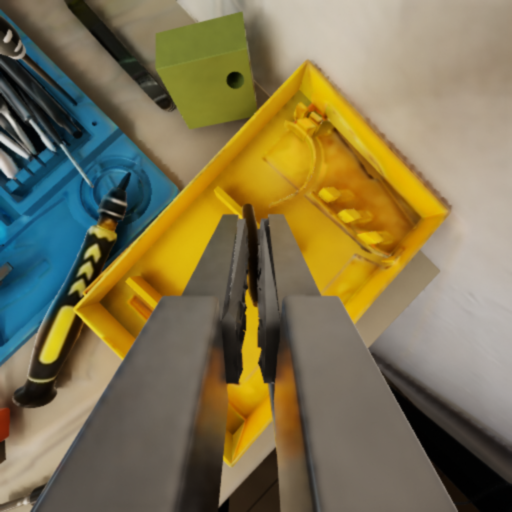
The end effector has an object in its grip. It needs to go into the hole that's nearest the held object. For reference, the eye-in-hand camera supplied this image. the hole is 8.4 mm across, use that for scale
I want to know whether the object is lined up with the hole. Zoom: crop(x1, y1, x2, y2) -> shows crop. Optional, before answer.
crop(70, 10, 350, 290)
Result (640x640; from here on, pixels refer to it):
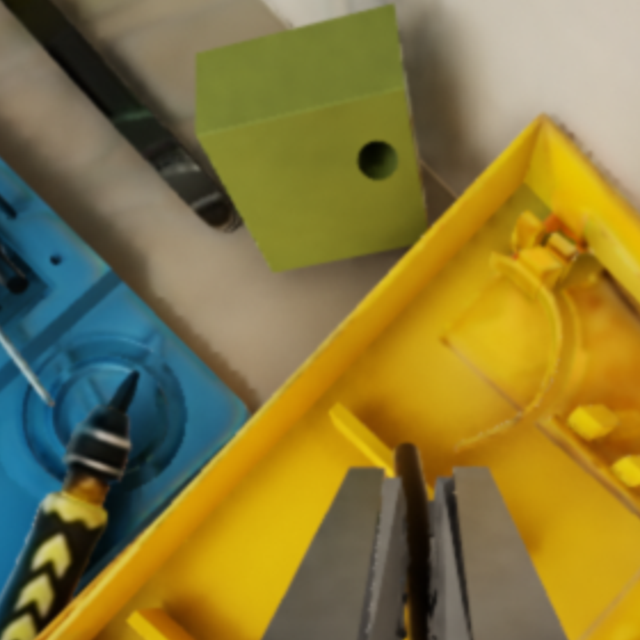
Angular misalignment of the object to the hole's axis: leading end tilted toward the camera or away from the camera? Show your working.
If it were straight, the object would be seen about 64° from end-on
It's seen about 38° from end-on
Its rear end leans 64 - 38 = 26° toward the camera, so its leading end points away from the camera
So: away
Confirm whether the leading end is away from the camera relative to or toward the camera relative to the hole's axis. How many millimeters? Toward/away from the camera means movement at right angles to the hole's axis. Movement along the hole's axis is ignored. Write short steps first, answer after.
Leading end at [405, 452], hole at [377, 161]
Gap along the axis ≈ 66.8 mm
Pushed straight in, it lands at [375, 147]
Its miss has a component of 14.1 px toward the camera
Scale that way ≈ 4.78 px/mm
Offset = 14.1 / 4.78 = 2.9 mm
So: toward, 2.9 mm
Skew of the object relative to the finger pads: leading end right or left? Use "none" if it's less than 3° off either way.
left
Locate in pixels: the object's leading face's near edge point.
[404, 441]
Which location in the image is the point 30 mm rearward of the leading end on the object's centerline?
[424, 590]
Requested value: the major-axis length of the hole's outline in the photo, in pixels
41 px
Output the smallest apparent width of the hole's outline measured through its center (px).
39 px
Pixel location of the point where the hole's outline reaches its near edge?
[375, 140]
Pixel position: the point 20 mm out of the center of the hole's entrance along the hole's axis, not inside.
[385, 240]
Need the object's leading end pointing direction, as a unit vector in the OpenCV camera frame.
[-0.11, -0.76, 0.64]
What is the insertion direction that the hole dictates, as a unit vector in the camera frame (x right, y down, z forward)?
[-0.10, -0.97, 0.24]
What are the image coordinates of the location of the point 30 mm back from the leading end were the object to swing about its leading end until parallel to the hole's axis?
[422, 626]
